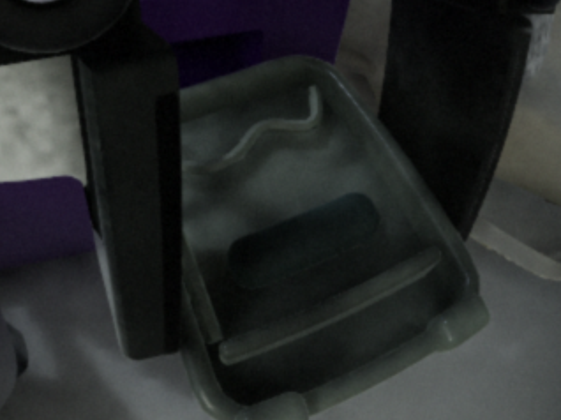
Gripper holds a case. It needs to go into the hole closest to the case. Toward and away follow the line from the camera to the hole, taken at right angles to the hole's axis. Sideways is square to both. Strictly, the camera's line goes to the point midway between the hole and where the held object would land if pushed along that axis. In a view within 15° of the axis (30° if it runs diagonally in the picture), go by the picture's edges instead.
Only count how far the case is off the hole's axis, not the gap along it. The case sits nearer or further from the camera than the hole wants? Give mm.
Further, 5 mm.
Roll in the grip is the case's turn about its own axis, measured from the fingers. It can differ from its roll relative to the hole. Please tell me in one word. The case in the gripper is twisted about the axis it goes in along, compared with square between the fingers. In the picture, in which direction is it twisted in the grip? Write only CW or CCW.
CCW
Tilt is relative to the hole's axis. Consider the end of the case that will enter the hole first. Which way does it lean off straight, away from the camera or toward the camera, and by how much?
Toward the camera, 4°
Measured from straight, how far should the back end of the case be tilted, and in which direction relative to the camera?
4°, toward the camera
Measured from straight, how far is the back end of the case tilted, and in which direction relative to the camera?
4°, away from the camera
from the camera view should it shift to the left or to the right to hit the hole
to the left
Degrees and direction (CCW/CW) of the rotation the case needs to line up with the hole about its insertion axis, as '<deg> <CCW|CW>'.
11 CW
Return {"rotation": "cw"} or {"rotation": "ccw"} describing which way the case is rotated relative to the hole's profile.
{"rotation": "ccw"}
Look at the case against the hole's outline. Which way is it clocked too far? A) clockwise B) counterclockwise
B
